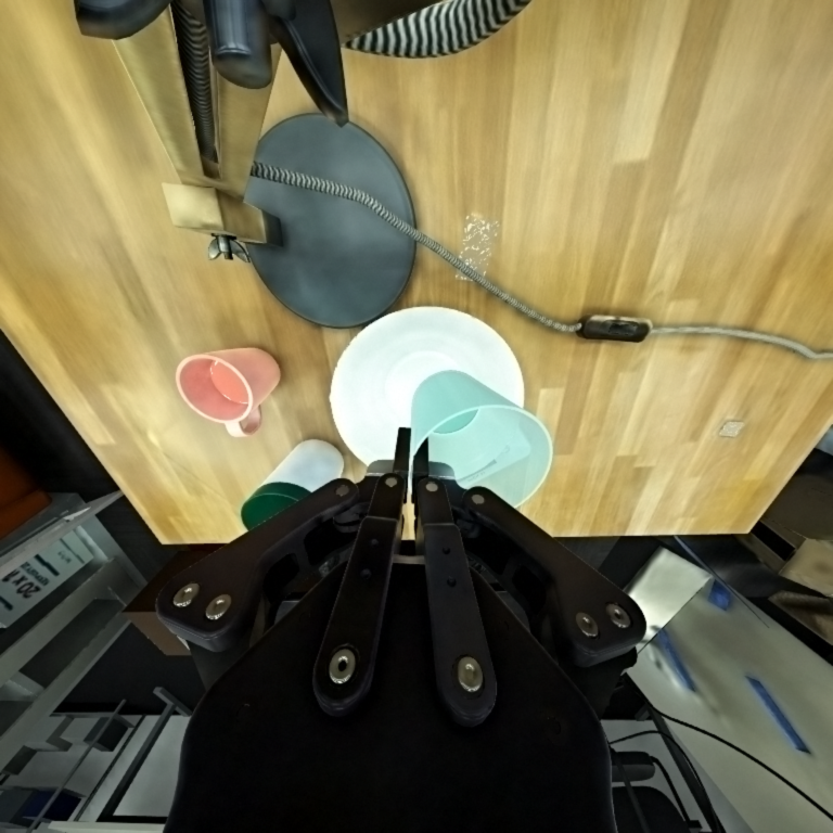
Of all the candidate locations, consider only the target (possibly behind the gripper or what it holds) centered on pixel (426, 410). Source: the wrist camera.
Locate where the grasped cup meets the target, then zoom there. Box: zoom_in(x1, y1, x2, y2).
zoom_in(300, 200, 750, 650)
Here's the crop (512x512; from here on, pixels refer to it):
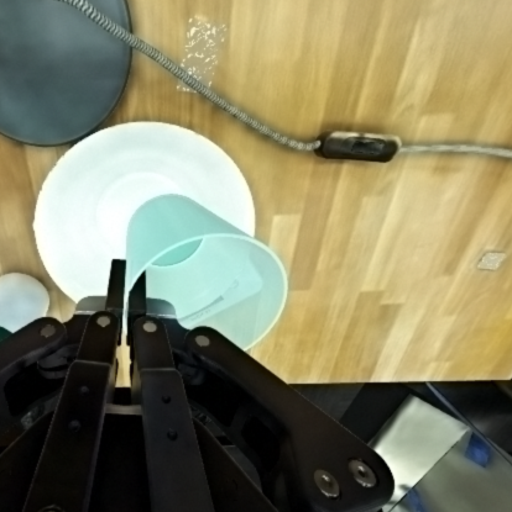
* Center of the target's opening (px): (143, 239)
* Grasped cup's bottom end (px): (166, 232)
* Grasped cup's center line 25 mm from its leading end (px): (175, 249)
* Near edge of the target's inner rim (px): (128, 127)
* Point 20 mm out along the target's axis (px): (144, 252)
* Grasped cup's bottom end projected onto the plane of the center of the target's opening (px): (166, 229)
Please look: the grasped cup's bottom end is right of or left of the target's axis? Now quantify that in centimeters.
1.7 cm right
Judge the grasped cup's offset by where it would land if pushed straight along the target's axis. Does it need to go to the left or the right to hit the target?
left
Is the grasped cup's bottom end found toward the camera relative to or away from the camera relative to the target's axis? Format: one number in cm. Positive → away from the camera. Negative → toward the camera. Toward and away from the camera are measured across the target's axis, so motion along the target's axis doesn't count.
-0.6
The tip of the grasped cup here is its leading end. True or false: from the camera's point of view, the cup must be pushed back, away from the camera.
True
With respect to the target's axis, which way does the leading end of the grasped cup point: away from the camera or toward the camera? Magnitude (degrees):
3 degrees toward
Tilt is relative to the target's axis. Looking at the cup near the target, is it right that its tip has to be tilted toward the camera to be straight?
No
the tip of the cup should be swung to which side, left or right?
right
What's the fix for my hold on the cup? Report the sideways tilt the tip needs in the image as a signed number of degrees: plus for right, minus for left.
8°
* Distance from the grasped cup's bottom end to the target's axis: 1.8 cm
